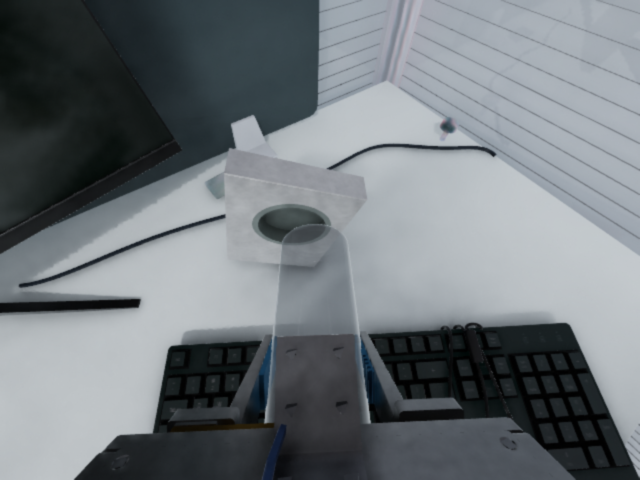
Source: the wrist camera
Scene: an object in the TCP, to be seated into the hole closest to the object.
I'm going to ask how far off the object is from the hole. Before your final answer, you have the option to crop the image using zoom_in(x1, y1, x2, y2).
zoom_in(200, 150, 390, 340)
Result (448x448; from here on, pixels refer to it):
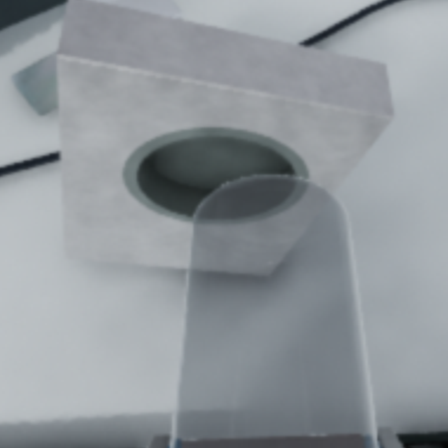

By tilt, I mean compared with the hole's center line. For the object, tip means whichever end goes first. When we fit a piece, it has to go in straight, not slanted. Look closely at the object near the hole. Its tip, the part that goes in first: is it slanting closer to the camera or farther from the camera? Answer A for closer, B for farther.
B

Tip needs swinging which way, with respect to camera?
Toward the camera.

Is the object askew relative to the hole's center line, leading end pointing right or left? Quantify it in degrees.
1.3° right

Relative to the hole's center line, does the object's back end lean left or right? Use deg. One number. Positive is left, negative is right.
+1.3

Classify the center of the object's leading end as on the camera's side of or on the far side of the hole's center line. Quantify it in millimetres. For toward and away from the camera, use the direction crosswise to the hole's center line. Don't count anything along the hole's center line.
5 mm to the far side

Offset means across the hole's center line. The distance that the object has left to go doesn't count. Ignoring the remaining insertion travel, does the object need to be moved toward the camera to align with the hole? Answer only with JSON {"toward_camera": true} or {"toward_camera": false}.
{"toward_camera": true}
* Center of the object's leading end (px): (271, 219)
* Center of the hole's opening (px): (217, 183)
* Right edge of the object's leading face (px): (342, 219)
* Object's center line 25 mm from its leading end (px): (271, 272)
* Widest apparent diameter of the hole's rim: 159 px
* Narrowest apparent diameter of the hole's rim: 83 px
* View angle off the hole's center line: 58.6°
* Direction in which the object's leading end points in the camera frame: [-0.02, -0.80, 0.61]
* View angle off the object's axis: 53.4°
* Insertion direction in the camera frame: [-0.04, -0.88, 0.47]
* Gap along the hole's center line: 14 mm
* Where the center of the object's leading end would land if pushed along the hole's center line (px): (270, 189)
